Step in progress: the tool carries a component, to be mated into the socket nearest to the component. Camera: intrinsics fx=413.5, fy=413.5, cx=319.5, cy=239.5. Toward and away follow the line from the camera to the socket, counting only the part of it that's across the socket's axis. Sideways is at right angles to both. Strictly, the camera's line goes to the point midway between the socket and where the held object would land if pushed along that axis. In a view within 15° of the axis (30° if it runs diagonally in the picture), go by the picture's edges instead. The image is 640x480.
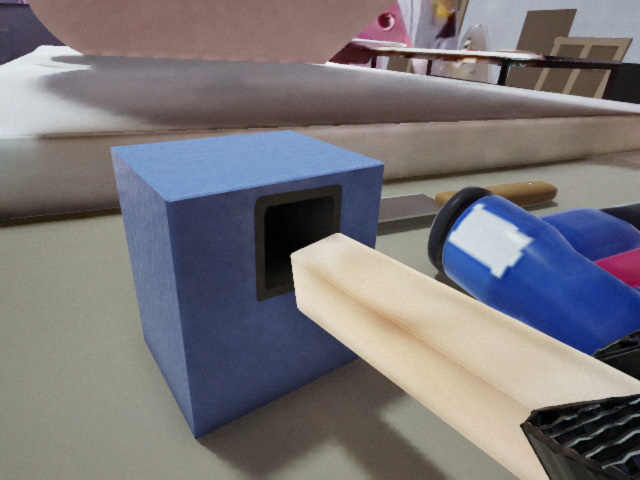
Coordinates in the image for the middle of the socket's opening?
(300, 242)
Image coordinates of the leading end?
(317, 269)
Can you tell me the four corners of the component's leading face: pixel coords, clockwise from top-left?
(288, 252), (338, 228), (341, 283), (296, 309)
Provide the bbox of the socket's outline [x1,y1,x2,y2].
[263, 193, 334, 291]
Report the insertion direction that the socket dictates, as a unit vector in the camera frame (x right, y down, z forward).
[-0.59, -0.37, 0.72]
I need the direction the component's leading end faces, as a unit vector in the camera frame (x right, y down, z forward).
[-0.63, -0.37, 0.68]
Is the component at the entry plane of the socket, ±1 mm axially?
No
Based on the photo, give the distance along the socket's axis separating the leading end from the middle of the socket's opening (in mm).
6.3
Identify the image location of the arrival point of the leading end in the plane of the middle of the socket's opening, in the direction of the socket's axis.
(304, 260)
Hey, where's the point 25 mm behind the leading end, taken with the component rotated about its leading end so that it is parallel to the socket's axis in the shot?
(376, 312)
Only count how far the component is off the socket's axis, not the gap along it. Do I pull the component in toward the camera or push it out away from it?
Pull it in toward the camera, 5.7 mm.
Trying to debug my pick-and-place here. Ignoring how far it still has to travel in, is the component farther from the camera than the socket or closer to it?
Farther
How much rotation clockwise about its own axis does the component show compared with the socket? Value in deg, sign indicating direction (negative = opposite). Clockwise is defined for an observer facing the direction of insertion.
-9
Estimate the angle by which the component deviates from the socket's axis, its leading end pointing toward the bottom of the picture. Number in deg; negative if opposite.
2
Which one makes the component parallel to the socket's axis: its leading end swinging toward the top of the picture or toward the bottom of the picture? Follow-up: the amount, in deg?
2 degrees up
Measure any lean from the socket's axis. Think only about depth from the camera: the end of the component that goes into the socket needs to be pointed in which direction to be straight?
Away from the camera
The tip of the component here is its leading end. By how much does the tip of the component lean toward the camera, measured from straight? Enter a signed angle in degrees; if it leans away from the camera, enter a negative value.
3°
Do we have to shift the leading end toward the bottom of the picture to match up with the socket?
No
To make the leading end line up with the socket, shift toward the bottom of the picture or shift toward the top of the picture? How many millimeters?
3.6 mm up
